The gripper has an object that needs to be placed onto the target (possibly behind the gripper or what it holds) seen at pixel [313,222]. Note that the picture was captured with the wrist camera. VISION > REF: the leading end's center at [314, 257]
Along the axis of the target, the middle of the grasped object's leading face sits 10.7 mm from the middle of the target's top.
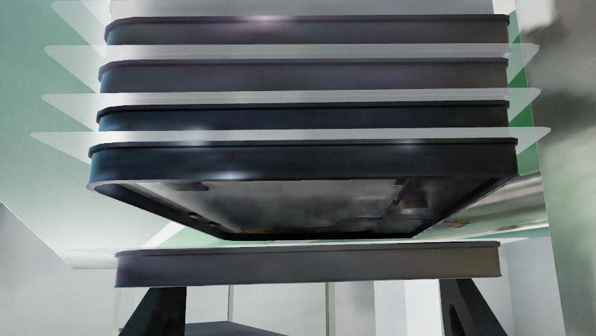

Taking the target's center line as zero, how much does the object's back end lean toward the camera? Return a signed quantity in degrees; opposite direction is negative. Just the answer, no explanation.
-1

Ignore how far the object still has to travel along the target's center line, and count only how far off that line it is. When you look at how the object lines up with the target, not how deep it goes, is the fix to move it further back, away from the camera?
No

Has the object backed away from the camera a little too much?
Yes

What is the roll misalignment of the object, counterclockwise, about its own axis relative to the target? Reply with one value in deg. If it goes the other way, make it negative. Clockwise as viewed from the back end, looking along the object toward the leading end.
-1

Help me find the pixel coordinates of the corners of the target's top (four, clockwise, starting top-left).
[58, 183], [527, 174], [413, 238], [225, 242]

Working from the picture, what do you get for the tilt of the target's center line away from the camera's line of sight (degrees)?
82 degrees

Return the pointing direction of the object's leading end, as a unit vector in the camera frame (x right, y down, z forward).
[-0.03, -0.98, 0.22]

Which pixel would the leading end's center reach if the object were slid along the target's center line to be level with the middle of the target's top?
[314, 228]

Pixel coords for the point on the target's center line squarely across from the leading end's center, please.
[313, 254]

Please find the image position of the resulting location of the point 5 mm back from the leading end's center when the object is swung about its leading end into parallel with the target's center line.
[314, 271]
